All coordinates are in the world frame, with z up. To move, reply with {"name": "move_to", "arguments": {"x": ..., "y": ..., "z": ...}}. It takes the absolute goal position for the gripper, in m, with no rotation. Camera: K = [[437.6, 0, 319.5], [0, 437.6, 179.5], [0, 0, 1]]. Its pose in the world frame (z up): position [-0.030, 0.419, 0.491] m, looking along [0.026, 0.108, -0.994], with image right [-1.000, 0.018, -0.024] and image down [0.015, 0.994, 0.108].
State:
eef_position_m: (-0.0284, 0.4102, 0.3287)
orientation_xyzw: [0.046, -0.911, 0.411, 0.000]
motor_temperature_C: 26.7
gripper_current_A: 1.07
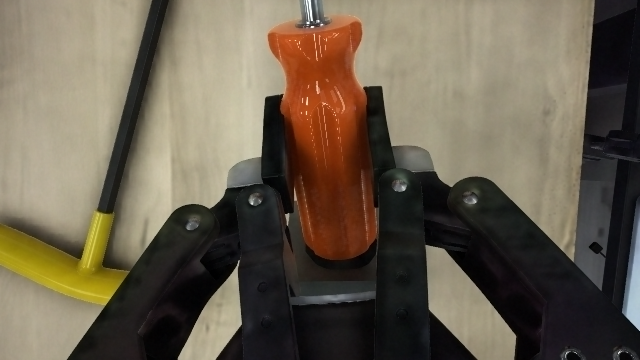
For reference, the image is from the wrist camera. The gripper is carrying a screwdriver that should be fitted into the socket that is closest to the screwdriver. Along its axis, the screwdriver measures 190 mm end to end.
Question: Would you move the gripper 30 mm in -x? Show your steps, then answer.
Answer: Now at (-0.0284, 0.4102, 0.3287)
Move by (-0.0300, 0.0000, 0.0000)
x: -0.0284 - 0.0300 = -0.0584
y: 0.4102 + 0.0000 = 0.4102
z: 0.3287 + 0.0000 = 0.3287
So: {"name": "move_to", "arguments": {"x": -0.0584, "y": 0.4102, "z": 0.3287}}
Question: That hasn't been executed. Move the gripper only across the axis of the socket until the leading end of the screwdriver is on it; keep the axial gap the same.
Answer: {"name": "move_to", "arguments": {"x": -0.0286, "y": 0.4102, "z": 0.3287}}
